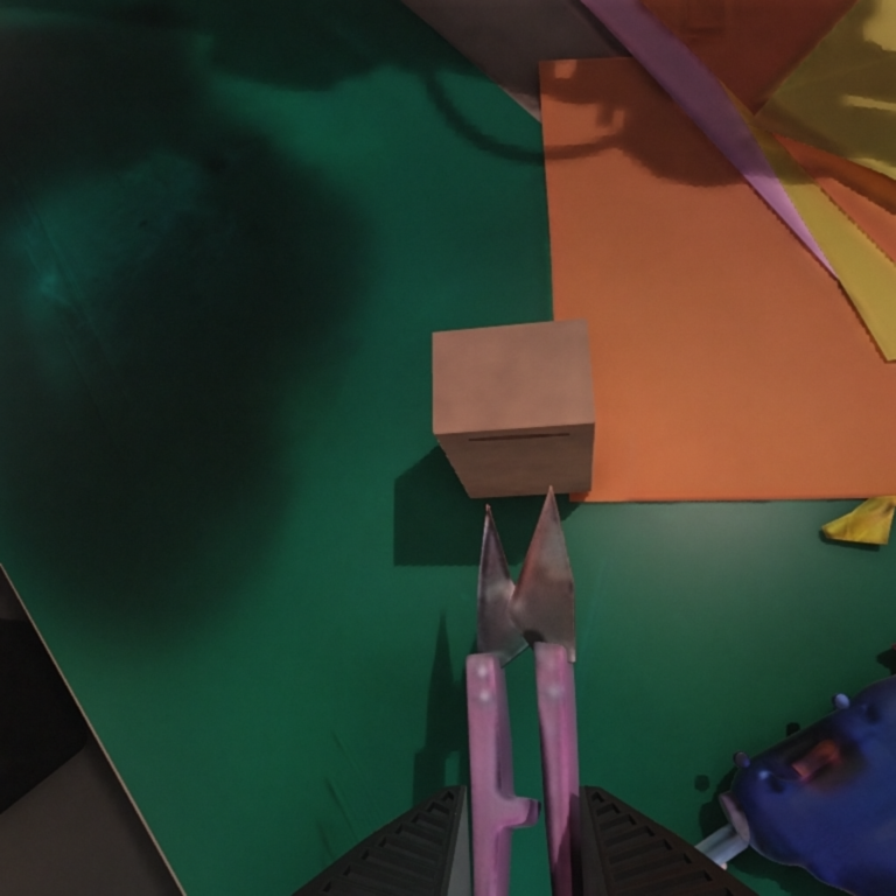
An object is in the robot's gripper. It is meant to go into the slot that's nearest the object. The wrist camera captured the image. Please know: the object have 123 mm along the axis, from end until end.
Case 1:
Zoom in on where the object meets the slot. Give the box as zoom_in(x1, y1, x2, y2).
zoom_in(190, 376, 710, 896)
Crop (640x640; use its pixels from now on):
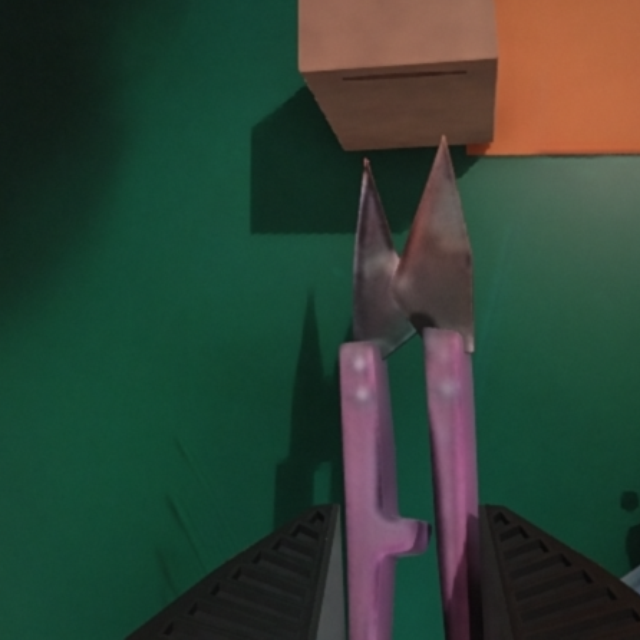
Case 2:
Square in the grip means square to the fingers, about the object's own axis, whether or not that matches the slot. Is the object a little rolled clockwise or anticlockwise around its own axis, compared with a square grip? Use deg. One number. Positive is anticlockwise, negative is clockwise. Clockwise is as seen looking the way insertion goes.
+27.5
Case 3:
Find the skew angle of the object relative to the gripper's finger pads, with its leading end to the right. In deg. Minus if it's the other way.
-0.3
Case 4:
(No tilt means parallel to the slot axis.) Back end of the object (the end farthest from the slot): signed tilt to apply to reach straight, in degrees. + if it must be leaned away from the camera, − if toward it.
13.2°
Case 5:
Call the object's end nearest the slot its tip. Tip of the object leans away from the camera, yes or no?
Yes
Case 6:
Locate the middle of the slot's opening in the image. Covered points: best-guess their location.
[403, 75]
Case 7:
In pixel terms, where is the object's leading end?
[404, 147]
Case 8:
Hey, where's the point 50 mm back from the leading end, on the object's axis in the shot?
[415, 378]
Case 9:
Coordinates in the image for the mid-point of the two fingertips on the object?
[411, 586]
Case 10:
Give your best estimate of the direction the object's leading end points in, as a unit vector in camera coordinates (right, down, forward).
[0.01, -0.85, 0.53]
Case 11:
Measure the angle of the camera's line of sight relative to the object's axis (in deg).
61.8°
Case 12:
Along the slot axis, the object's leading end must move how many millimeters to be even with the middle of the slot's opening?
16.8 mm
